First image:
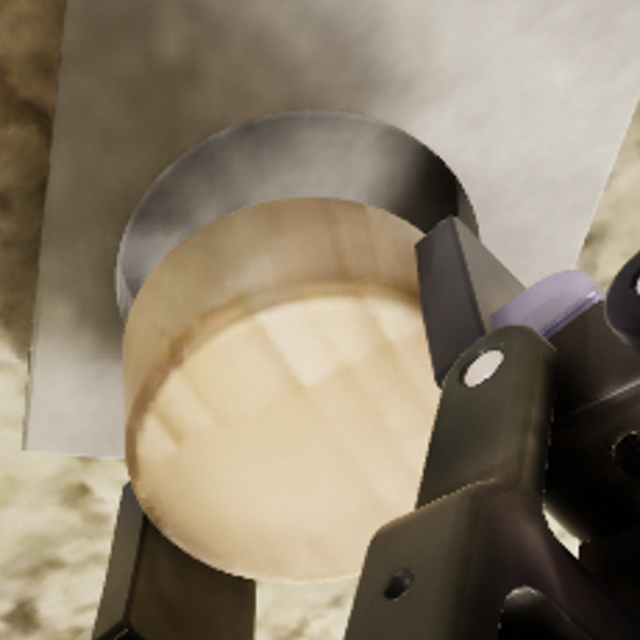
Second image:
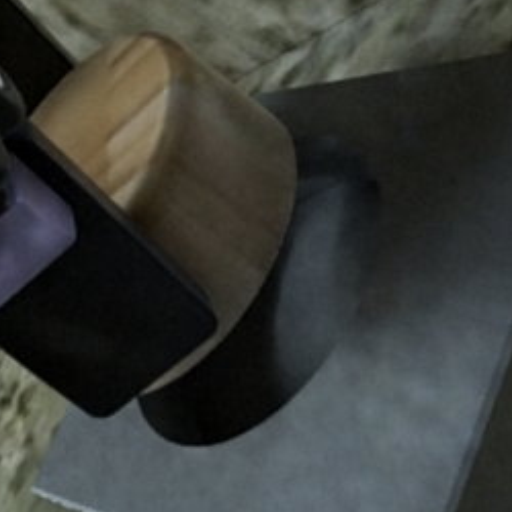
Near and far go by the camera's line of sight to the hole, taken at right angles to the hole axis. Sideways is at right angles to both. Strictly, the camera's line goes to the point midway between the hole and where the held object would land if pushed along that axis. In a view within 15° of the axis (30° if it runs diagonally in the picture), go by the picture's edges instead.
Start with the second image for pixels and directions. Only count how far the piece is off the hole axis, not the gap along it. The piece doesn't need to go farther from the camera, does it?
No, it doesn't.
